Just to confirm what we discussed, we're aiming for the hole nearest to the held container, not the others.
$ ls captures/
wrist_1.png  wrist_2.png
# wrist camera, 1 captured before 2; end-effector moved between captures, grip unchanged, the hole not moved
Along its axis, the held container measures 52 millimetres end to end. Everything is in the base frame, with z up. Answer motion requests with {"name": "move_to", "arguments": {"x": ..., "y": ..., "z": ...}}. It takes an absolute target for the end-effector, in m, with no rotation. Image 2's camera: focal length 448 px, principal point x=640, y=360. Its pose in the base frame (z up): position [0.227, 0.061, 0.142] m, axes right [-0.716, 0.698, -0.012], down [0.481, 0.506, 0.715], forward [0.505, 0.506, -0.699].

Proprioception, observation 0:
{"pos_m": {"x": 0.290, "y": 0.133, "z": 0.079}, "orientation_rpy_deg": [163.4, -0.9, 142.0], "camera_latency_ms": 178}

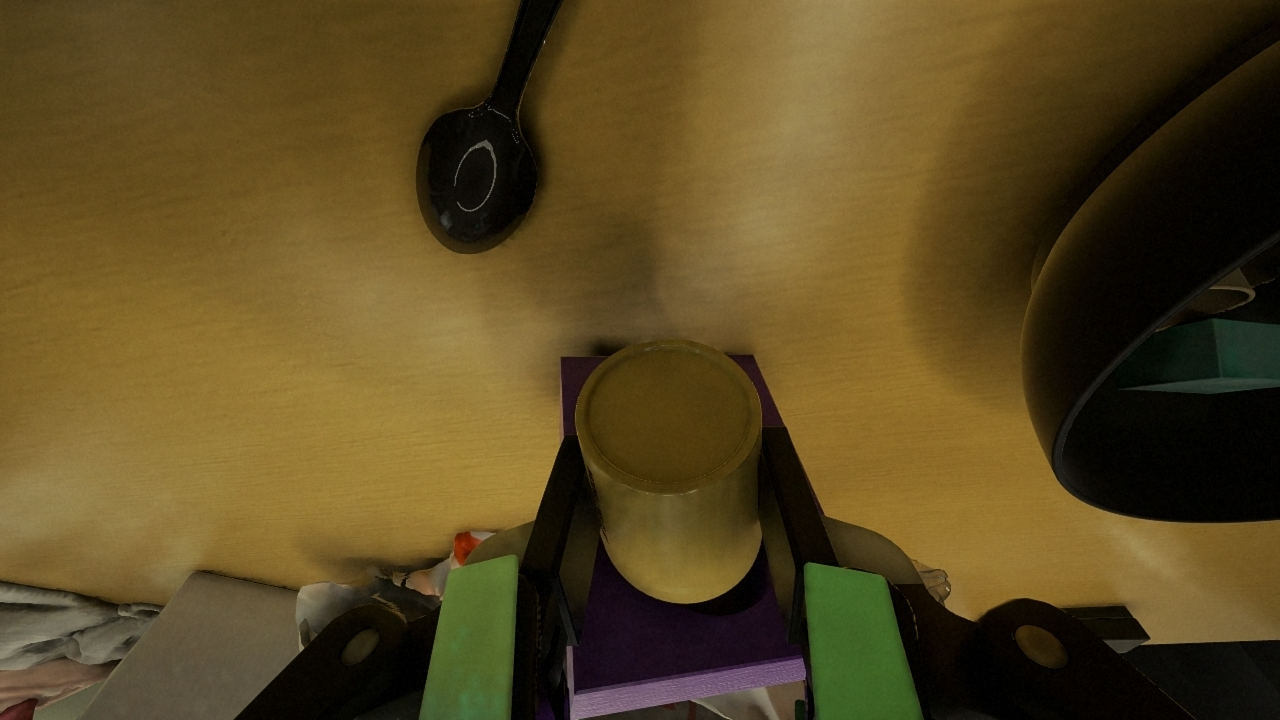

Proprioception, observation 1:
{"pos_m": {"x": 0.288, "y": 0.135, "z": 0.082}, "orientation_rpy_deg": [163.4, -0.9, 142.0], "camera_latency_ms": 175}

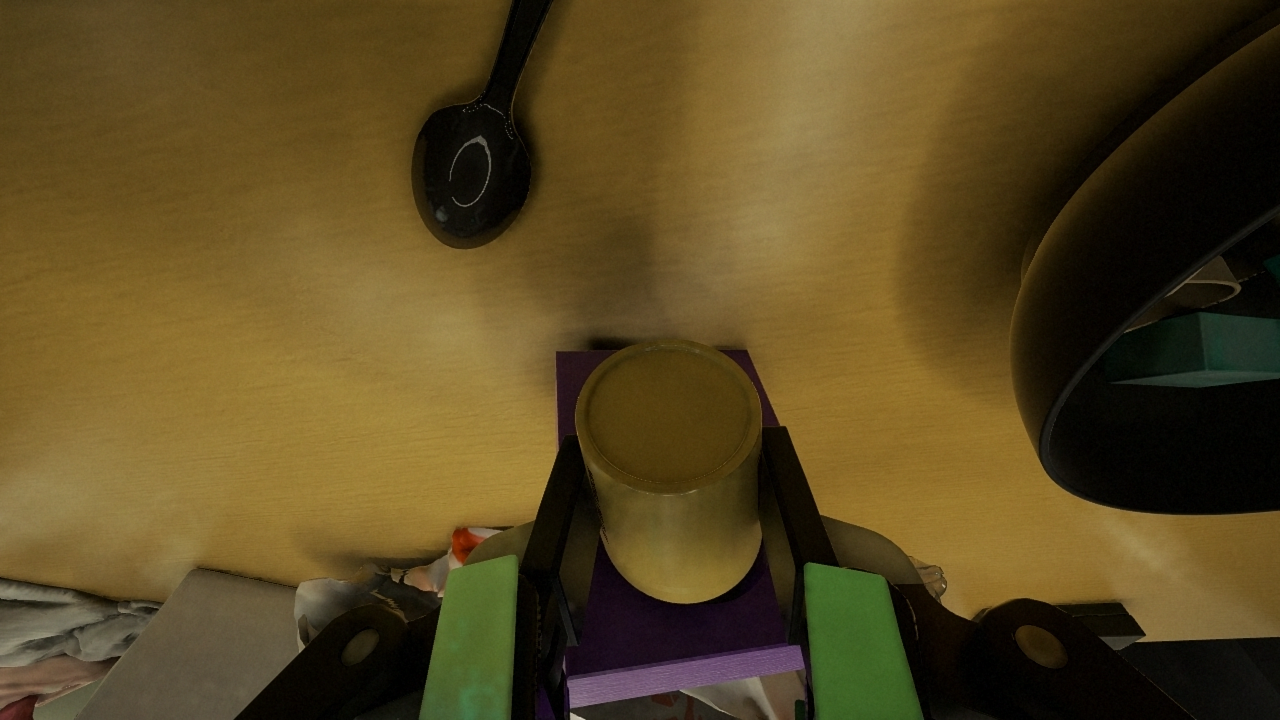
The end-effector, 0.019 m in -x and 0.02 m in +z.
{"name": "move_to", "arguments": {"x": 0.269, "y": 0.135, "z": 0.102}}
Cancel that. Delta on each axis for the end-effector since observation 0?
{"x": -0.002, "y": 0.002, "z": 0.003}
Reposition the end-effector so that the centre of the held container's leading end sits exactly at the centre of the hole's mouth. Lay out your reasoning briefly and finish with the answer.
Now at {"x": 0.288, "y": 0.135, "z": 0.082}
Move by {"x": 0.005, "y": 0.014, "z": -0.005}
x: 0.288 + 0.005 = 0.293
y: 0.135 + 0.014 = 0.149
z: 0.082 - 0.005 = 0.077
So: {"name": "move_to", "arguments": {"x": 0.293, "y": 0.149, "z": 0.077}}
